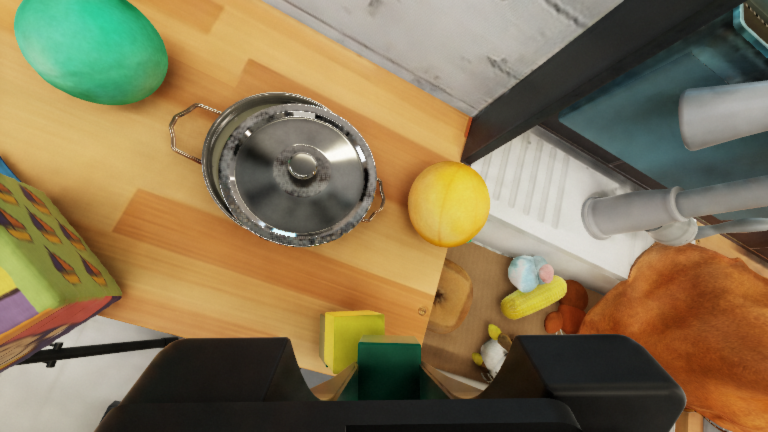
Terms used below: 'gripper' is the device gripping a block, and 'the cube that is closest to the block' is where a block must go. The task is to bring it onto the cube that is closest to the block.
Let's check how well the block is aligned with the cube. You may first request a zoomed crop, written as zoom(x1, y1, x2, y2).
zoom(310, 272, 470, 432)
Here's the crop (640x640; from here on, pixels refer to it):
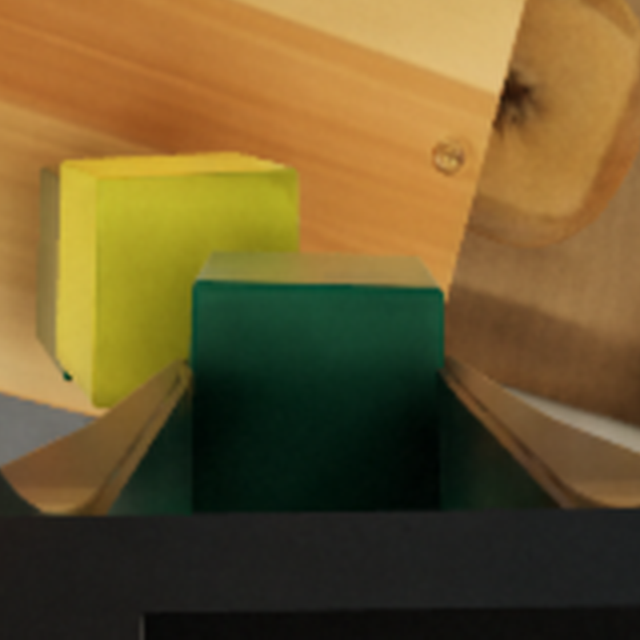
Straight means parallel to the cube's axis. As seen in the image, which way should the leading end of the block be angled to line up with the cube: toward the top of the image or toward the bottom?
top
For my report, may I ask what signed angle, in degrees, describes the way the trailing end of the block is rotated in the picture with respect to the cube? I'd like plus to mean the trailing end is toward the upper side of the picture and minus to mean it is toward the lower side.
+3°
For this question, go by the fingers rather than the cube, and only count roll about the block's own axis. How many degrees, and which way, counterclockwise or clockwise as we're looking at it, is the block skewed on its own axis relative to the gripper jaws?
2 degrees clockwise
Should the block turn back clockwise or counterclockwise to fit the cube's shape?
counterclockwise
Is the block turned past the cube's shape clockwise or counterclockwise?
clockwise
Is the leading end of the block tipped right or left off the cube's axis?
right
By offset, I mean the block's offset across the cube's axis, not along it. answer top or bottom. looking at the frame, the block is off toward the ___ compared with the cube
bottom
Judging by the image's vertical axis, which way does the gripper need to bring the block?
Up
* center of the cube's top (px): (201, 284)
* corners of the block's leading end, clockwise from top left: (209, 249), (421, 255), (421, 489), (200, 482)
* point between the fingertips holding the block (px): (304, 388)
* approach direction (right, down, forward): [-0.34, 0.18, 0.92]
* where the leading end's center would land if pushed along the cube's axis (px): (291, 351)
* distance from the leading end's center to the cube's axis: 16 mm
